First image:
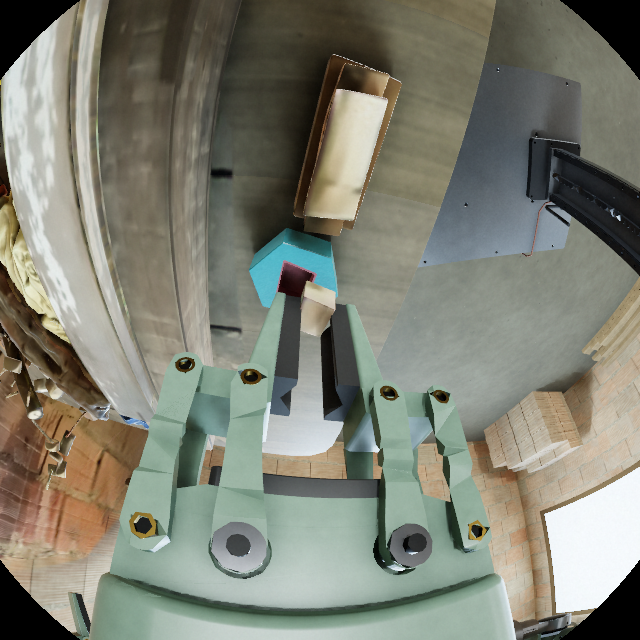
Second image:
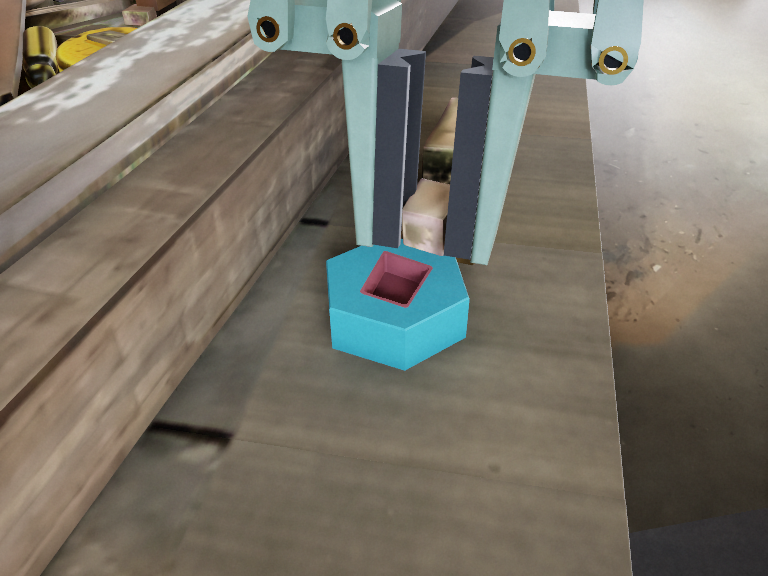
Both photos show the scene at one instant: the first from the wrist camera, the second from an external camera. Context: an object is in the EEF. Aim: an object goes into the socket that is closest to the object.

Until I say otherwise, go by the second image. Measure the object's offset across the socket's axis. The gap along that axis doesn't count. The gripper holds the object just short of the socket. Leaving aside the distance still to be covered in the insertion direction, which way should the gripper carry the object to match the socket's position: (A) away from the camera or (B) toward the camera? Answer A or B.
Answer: B
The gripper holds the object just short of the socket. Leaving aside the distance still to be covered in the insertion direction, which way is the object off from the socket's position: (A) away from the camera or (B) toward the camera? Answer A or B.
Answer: A
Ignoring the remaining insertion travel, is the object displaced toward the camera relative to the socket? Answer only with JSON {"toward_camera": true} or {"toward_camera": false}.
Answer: {"toward_camera": false}
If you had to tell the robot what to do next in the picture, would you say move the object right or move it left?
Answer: I'd say move it left.
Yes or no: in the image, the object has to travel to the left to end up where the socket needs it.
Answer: Yes
